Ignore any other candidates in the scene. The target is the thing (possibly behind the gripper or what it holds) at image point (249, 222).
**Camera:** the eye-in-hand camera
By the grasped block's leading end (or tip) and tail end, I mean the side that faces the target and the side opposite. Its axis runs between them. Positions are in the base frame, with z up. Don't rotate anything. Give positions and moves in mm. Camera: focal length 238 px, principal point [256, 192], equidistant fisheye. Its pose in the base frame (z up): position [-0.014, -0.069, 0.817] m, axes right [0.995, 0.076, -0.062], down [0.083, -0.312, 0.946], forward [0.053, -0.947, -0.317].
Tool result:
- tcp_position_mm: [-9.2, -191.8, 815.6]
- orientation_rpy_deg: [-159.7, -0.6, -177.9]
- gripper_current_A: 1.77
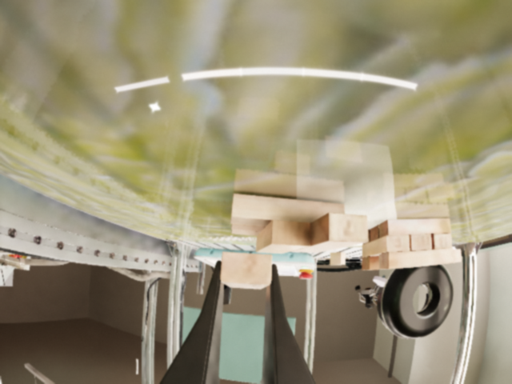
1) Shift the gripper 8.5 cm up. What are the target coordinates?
[-9.2, -191.8, 900.6]
